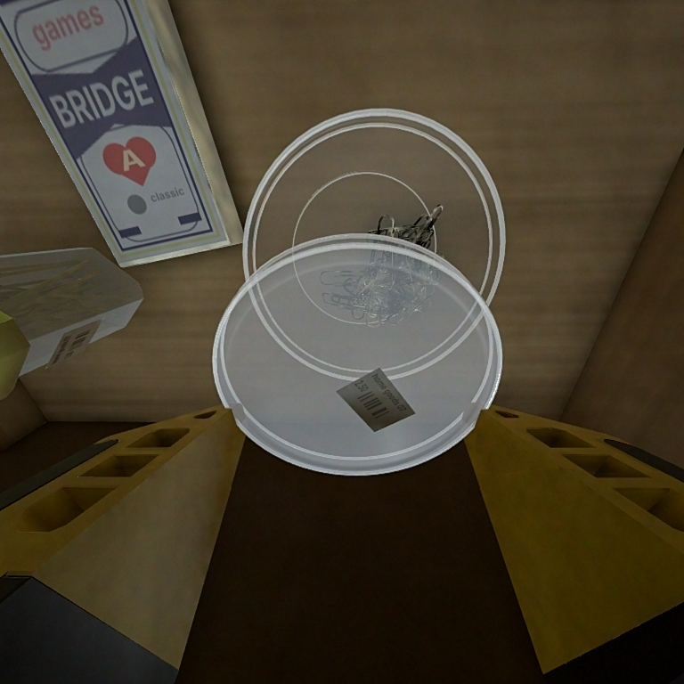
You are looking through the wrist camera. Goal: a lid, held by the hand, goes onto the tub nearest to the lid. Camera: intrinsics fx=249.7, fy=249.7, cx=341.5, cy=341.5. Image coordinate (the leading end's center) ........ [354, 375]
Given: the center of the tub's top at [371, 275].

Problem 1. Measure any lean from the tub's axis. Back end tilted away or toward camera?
away
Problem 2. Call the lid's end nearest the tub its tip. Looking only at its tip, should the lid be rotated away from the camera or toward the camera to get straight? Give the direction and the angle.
Away from the camera, 5°
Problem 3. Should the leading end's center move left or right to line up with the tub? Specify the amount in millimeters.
Right, 10.0 mm
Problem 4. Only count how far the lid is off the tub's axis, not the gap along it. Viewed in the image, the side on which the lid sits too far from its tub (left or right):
Left
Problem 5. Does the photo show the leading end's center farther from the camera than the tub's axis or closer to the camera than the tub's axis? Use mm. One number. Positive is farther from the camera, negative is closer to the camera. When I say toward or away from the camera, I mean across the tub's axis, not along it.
+32.4
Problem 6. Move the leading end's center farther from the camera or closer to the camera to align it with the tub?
Closer
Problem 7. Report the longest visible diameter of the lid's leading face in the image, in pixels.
272 px
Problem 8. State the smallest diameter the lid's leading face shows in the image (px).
224 px
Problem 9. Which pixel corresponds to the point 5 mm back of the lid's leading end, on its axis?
[354, 384]
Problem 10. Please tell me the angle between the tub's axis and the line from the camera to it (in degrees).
11°
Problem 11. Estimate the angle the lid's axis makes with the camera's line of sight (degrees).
38°
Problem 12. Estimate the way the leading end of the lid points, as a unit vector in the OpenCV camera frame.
[0.03, -0.50, 0.87]
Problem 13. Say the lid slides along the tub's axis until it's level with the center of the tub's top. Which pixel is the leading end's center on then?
[353, 362]
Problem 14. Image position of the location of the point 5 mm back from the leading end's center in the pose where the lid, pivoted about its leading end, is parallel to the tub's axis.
[354, 383]
